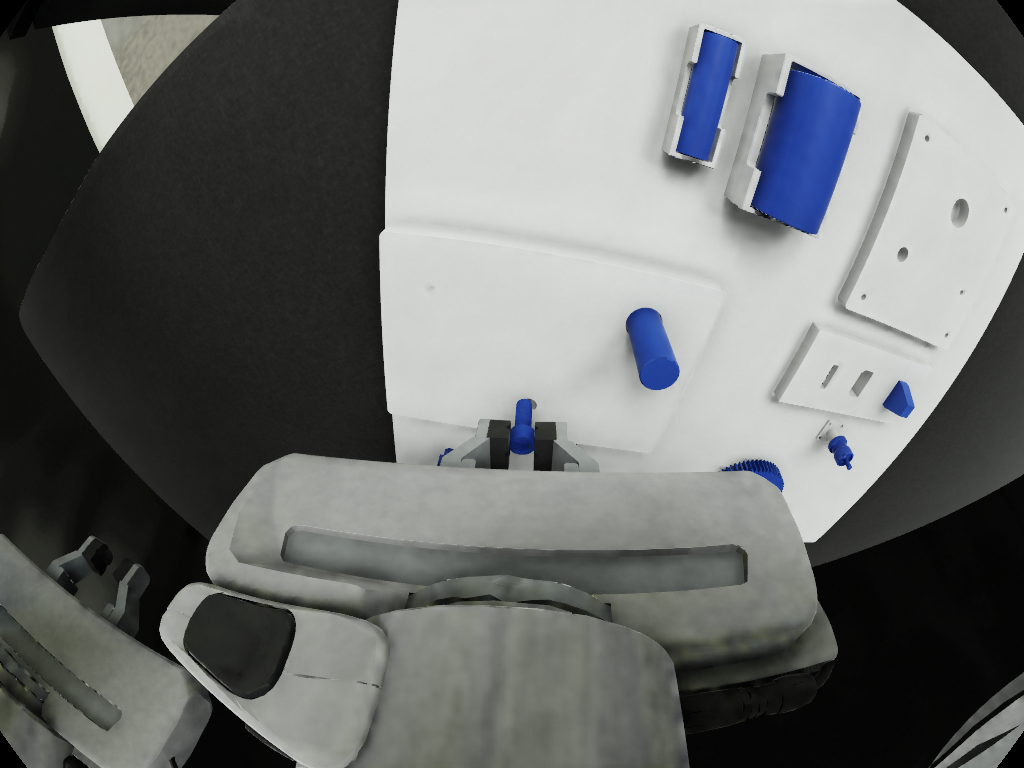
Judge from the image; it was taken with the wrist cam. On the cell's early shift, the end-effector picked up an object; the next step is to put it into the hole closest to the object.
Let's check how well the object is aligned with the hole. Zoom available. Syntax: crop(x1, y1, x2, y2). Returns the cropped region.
crop(490, 360, 590, 460)
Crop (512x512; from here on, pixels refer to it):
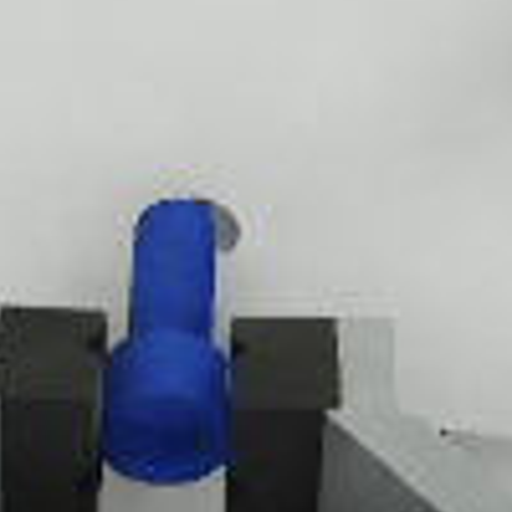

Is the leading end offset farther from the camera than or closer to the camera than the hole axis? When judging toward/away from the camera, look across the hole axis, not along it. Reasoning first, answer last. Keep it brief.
Leading end at [176, 229], hole at [193, 232]
Gap along the axis ≈ 2.8 mm
Pushed straight in, it lands at [177, 210]
Its miss has a component of 20.5 px closer to the camera
Scale that way ≈ 7.47 px/mm
Offset = 20.5 / 7.47 = 2.7 mm
Answer: Closer

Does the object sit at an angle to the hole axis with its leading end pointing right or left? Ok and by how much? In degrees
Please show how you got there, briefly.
Leading end at [176, 229]
20 mm back along its center line: [167, 374]
If it were straight, that would be at [162, 375]
The difference has a component of 4.6 px right
At about 10.96 px/mm, that's 4.6 / 10.96 = 0.4 mm
Its rear end leans asin(0.4 / 20) = 1° that way, so its leading end points left
Answer: 1 degree left

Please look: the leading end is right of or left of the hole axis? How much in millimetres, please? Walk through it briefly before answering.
Leading end at [176, 229], hole at [193, 232]
Gap along the axis ≈ 2.8 mm
Pushed straight in, it lands at [177, 210]
Its miss has a component of 17.7 px left
Scale that way ≈ 10.06 px/mm
Offset = 17.7 / 10.06 = 1.8 mm
Answer: 1.8 mm left
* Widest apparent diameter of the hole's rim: 90 px
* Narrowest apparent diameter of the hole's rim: 66 px
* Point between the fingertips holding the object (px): [168, 364]
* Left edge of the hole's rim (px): [148, 228]
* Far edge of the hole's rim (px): [190, 265]
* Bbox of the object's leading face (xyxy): [135, 198, 217, 259]
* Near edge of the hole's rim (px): [196, 198]
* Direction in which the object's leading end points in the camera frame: [0.06, -0.63, 0.78]
